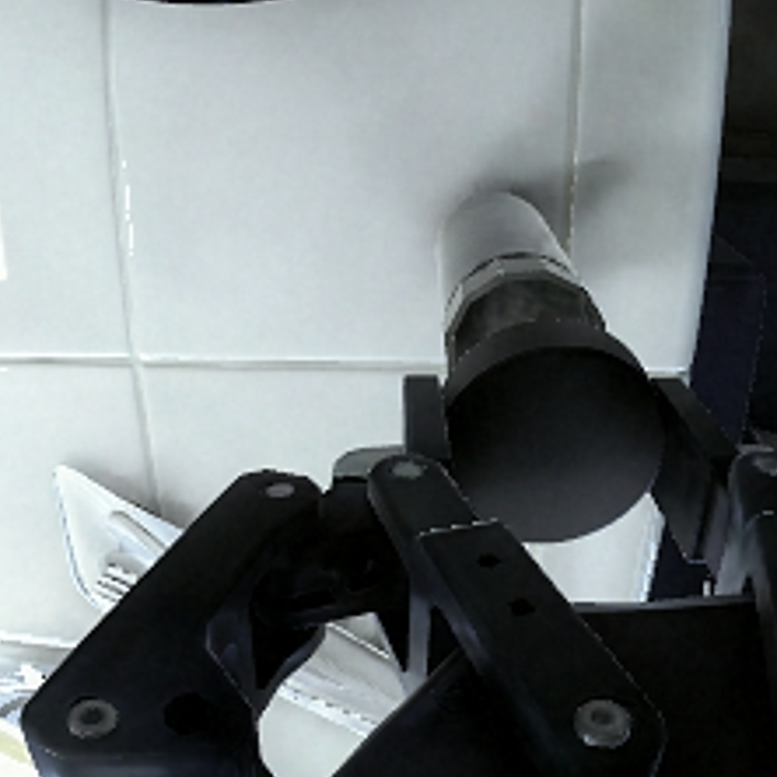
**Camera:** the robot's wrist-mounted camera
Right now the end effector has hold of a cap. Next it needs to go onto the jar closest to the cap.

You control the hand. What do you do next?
Swing the cap's tail end 4 deg to the near side, pivoting on its leading end. Move the cap 1.0 mm right and 1.4 mm to the near side. Then slide it straight on.
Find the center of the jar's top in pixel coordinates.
x=526, y=348
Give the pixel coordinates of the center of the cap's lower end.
x=544, y=419
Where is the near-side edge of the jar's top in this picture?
x=502, y=273
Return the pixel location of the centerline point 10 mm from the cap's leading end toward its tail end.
x=552, y=447
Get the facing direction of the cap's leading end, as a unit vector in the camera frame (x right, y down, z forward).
[0.00, -0.46, 0.89]
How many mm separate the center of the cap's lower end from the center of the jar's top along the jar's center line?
33.1 mm
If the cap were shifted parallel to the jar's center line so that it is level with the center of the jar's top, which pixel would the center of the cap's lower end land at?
x=524, y=355
